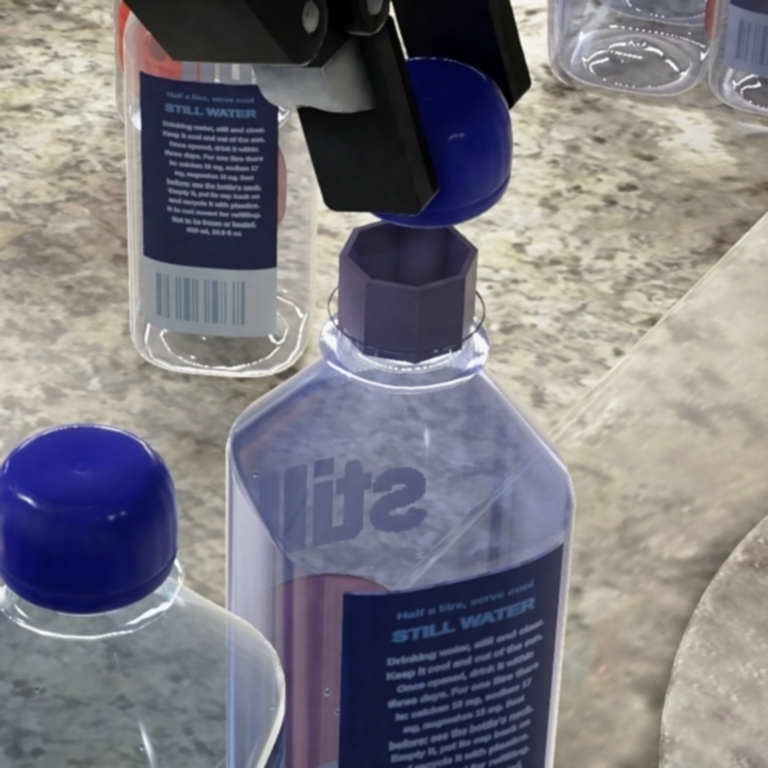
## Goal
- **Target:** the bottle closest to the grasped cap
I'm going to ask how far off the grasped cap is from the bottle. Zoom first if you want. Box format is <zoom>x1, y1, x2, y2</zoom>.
<zoom>200, 10, 500, 310</zoom>
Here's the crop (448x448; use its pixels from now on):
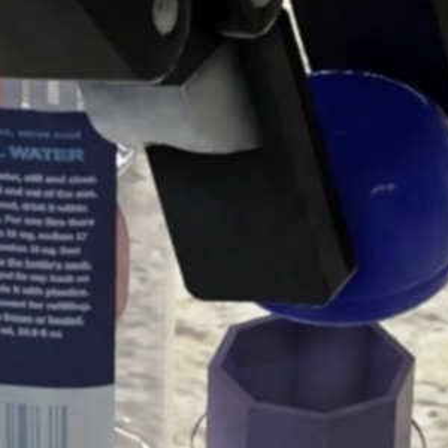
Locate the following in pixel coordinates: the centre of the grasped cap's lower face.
(340,256)
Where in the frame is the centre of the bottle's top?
(311,362)
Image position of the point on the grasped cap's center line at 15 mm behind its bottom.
(339,159)
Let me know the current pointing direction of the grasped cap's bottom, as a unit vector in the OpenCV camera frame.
[0.02, 0.76, 0.65]
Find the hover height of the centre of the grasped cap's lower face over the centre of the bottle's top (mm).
11.8
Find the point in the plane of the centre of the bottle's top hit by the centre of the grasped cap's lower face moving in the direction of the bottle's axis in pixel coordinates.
(337,335)
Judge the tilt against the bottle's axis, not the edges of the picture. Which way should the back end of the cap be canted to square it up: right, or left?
It should be canted right.
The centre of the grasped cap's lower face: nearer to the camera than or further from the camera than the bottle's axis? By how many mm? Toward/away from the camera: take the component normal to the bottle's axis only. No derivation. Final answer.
6.6 mm further
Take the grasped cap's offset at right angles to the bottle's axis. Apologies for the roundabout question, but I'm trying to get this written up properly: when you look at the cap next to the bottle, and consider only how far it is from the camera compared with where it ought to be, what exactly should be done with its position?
Move it closer to the camera
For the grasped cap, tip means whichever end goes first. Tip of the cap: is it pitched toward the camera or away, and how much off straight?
Away, 5°
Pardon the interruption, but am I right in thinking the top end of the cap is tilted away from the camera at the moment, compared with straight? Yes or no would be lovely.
No
